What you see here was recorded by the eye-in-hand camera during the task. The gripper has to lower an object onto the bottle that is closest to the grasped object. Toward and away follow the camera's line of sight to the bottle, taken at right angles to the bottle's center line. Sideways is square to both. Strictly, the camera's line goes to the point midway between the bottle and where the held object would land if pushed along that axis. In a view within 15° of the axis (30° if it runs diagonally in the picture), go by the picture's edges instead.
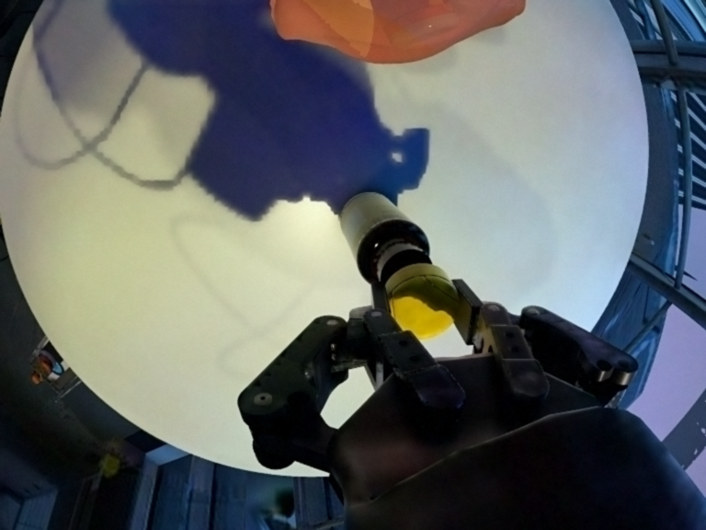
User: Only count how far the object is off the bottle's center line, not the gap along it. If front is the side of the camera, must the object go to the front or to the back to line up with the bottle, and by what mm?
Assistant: To the front, 6.3 mm.

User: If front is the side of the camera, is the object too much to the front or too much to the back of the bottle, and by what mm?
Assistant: Too much to the back, 6.3 mm.

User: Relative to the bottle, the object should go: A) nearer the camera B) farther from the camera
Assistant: A

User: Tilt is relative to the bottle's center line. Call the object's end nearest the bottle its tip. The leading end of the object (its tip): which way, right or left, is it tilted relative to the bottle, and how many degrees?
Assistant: Right, 10°

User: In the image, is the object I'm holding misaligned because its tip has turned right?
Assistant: Yes
